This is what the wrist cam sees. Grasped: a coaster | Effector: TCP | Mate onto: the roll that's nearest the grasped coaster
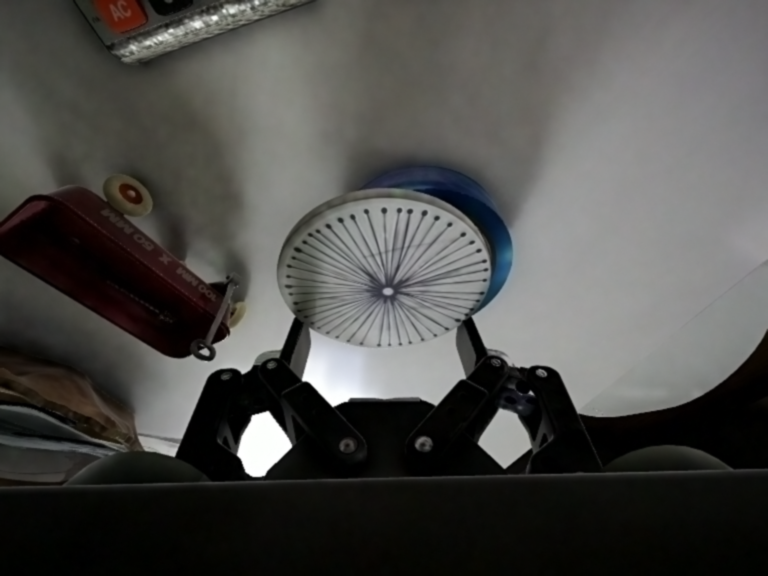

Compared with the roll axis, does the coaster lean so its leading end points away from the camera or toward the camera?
Toward

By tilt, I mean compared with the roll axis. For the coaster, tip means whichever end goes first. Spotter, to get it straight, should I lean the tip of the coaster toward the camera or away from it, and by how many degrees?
Away from the camera, 4°

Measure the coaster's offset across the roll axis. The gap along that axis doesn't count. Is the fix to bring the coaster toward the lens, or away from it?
Away from the lens, 6.9 mm.

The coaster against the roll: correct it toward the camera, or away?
away
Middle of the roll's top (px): (420, 272)
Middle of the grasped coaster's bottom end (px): (384, 278)
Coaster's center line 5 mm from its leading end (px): (384, 285)
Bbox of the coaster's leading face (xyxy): [279, 186, 487, 338]
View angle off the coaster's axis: 44°
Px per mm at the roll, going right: 1.9
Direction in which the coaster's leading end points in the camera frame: [-0.02, -0.72, 0.69]
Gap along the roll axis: 10.3 mm
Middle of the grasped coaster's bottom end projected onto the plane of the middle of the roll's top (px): (383, 265)
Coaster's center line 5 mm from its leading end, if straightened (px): (384, 284)
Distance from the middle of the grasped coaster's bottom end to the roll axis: 20.1 mm
